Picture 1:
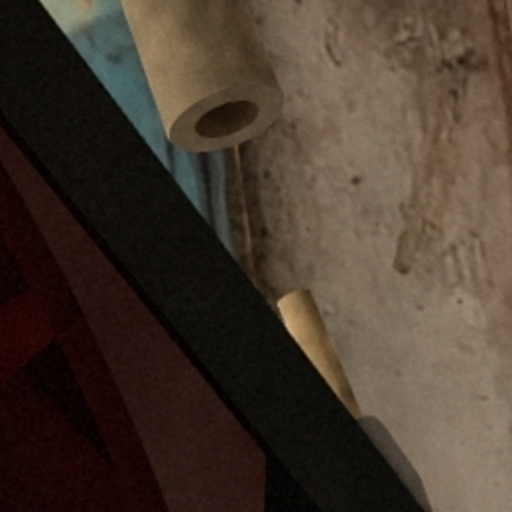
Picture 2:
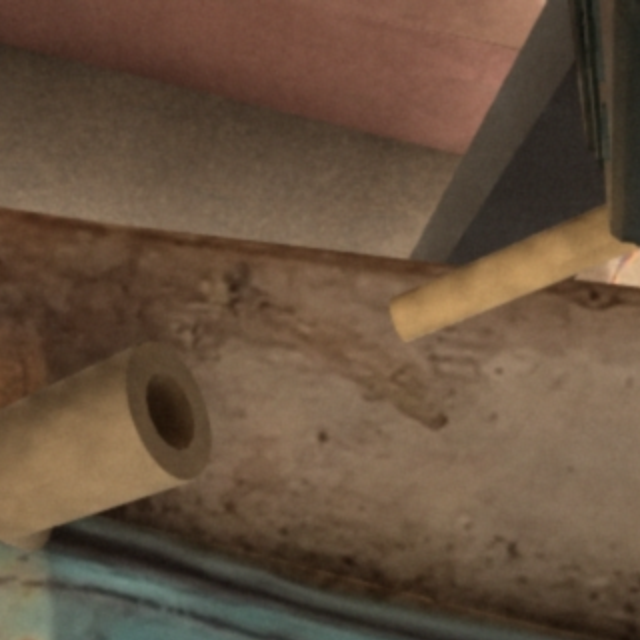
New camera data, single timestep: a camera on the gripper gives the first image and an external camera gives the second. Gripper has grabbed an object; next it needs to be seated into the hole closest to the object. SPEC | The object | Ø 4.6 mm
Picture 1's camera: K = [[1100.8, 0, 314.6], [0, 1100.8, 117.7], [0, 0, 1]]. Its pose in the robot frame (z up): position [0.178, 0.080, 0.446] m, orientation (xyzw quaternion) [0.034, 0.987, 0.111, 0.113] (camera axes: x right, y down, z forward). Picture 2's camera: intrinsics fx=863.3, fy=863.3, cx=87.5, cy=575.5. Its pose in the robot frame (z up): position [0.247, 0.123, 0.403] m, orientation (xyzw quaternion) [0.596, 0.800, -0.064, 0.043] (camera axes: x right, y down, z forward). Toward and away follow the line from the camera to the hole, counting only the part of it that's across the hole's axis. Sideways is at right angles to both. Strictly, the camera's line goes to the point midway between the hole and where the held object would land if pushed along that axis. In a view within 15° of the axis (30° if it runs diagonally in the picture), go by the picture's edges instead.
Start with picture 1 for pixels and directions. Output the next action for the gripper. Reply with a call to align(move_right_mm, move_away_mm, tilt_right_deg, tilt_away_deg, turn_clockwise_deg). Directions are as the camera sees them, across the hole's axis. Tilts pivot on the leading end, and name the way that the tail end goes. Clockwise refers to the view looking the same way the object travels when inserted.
align(0.0, 0.0, -2, 0, 0)
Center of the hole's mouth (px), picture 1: [227, 119]
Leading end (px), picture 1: [294, 297]
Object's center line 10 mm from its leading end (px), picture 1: [323, 368]
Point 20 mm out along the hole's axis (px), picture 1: [274, 246]
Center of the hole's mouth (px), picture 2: [171, 411]
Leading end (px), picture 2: [399, 319]
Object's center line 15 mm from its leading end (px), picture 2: [568, 249]
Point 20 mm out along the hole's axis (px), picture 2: [328, 348]
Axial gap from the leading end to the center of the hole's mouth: 27 mm
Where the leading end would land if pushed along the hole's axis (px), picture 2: [171, 410]
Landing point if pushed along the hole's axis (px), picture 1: [227, 119]
